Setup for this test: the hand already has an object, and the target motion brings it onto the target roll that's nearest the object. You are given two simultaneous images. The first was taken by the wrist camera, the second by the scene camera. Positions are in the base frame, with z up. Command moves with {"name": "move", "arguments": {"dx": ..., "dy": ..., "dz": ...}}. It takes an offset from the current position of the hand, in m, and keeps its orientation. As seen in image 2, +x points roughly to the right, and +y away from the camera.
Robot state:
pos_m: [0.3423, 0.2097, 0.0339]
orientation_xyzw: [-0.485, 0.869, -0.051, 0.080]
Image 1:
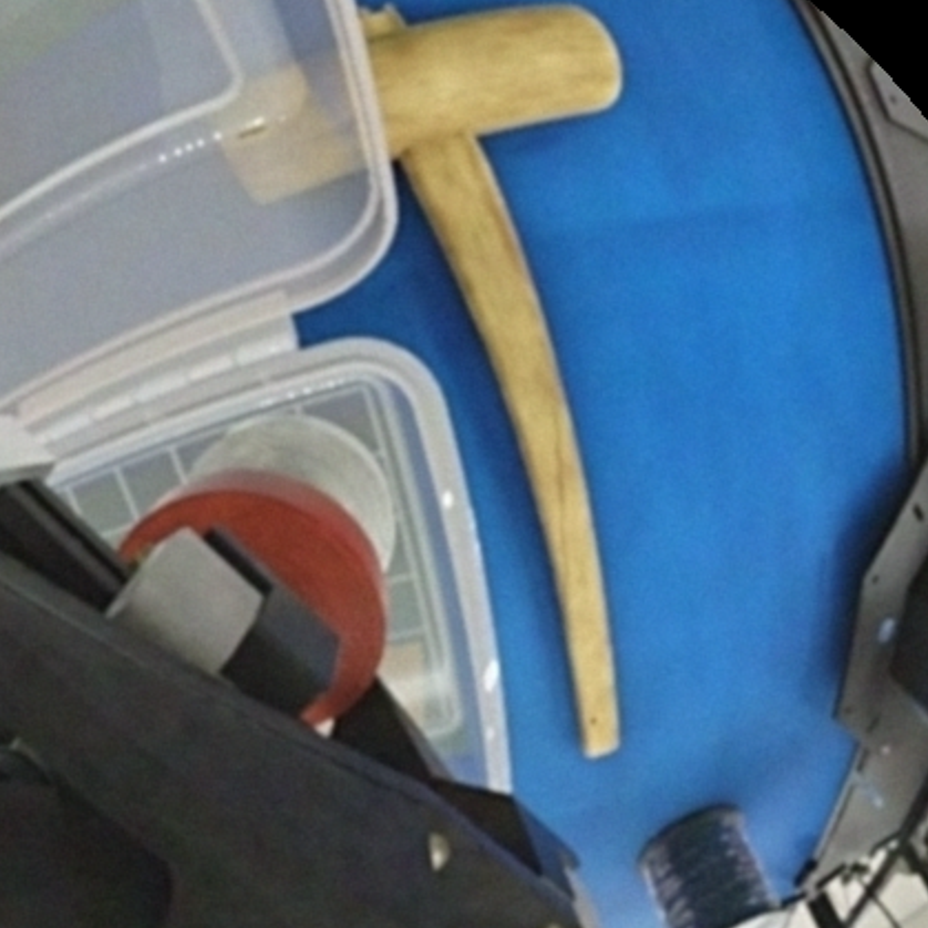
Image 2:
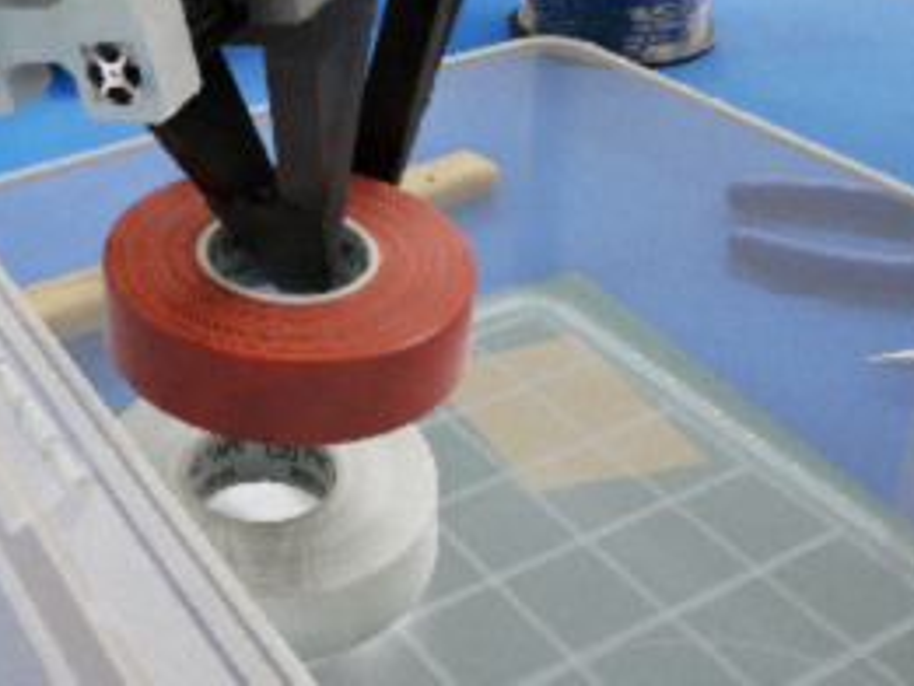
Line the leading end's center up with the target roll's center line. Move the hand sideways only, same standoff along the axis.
{"name": "move", "arguments": {"dx": -0.0058, "dy": 0.0018, "dz": 0.0000}}
